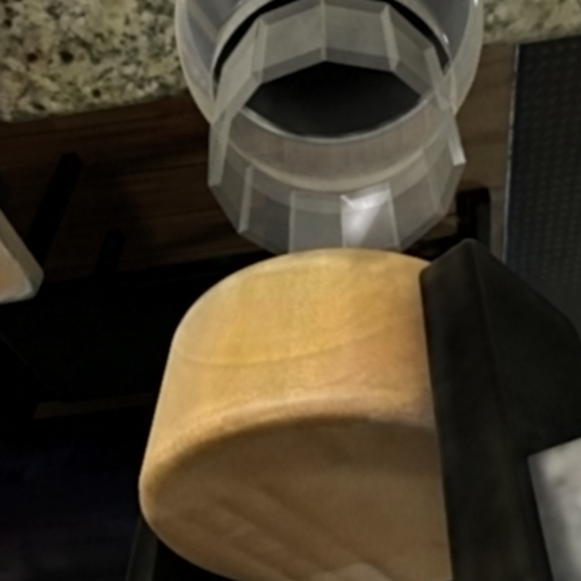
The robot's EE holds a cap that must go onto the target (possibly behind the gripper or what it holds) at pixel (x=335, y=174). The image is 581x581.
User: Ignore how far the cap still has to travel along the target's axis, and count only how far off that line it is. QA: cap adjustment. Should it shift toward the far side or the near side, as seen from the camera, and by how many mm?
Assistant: Near side, 12.0 mm

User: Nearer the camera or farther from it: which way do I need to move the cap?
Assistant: Nearer the camera.

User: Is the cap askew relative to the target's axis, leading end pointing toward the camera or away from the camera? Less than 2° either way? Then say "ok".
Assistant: ok

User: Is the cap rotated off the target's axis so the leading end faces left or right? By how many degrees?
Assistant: 1.5° right

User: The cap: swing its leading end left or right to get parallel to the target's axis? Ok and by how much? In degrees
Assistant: 1.5° left

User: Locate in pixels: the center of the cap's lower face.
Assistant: [343, 374]

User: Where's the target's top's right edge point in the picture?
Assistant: [463, 168]

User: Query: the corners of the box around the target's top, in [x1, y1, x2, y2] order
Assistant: [207, 48, 463, 267]

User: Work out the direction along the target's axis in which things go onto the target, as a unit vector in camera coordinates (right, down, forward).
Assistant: [-0.03, -0.74, 0.67]

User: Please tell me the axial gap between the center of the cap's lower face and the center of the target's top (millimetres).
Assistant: 33.1
